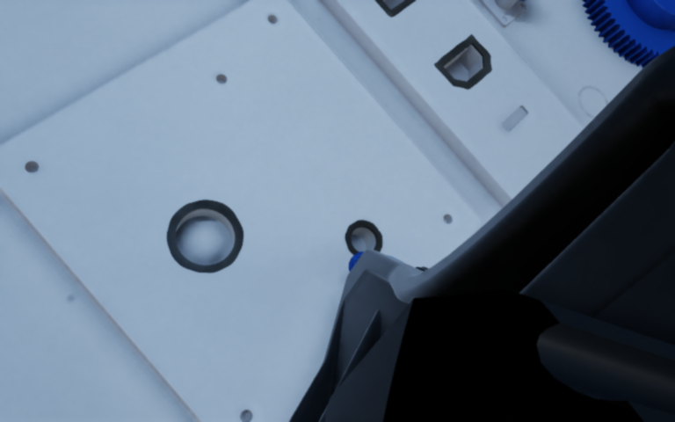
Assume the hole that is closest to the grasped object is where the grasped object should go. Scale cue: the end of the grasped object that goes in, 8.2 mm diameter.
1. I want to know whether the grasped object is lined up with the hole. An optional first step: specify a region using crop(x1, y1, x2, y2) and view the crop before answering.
crop(260, 170, 440, 350)
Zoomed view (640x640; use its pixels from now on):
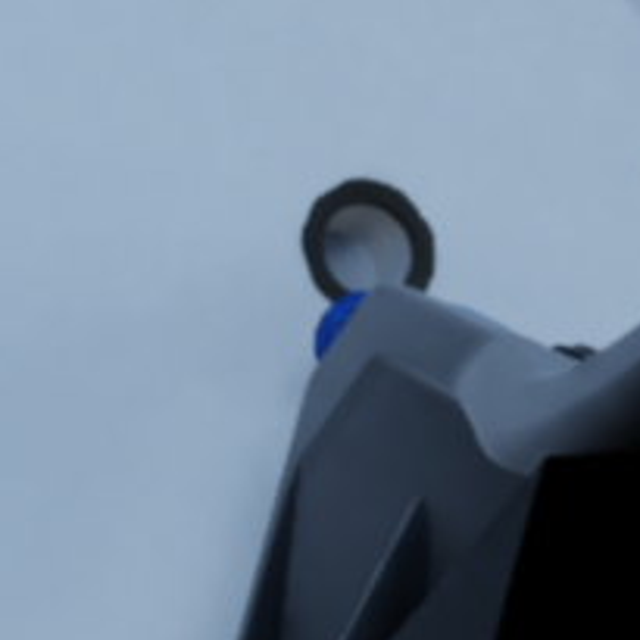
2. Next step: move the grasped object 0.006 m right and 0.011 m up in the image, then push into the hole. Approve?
No. Swing the grasped object's tail end 4 degrees right and 23 degrees up in the image, pivoting on its leading end. Then make that move, and slide it straight in.
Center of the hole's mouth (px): [369, 249]
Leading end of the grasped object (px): [361, 339]
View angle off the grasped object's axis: 18 degrees
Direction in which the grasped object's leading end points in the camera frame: [-0.22, -0.09, 0.97]
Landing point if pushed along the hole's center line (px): [309, 369]
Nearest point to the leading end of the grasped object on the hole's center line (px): [423, 211]
